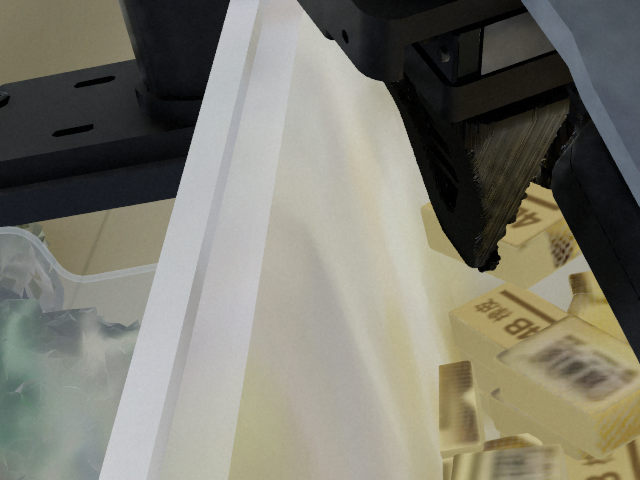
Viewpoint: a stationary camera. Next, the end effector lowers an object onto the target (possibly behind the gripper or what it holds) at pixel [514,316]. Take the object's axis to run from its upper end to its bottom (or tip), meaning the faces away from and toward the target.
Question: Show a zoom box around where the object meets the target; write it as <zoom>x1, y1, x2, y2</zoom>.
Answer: <zoom>360, 150, 640, 430</zoom>
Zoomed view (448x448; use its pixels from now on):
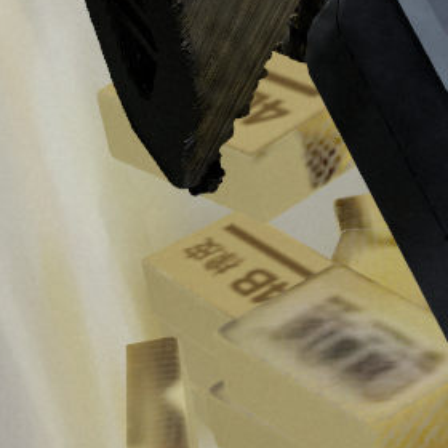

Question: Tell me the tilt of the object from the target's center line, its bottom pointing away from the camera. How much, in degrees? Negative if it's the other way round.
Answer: 1

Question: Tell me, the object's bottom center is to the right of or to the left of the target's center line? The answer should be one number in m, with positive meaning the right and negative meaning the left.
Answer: 0.0023

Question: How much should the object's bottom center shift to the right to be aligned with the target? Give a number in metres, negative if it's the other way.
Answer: -0.0023

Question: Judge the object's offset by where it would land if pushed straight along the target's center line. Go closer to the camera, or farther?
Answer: Closer.

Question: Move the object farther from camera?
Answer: No

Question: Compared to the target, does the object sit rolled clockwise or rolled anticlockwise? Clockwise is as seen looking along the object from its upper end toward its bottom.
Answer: anticlockwise

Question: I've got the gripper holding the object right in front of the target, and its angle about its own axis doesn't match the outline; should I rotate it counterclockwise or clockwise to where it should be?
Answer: Rotate it 7° clockwise.

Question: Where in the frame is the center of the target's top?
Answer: (246, 265)

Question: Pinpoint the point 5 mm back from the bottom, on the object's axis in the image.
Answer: (235, 125)

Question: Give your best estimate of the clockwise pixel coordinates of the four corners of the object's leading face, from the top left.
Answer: (108, 159), (219, 90), (380, 154), (265, 228)

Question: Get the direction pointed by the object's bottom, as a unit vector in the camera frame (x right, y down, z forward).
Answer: [0.23, 0.85, 0.48]

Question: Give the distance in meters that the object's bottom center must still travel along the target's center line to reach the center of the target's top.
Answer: 0.0155 m

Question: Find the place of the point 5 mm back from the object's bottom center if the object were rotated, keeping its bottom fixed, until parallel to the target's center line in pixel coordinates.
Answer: (235, 125)

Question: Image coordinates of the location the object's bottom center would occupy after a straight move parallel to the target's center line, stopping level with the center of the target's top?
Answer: (260, 252)
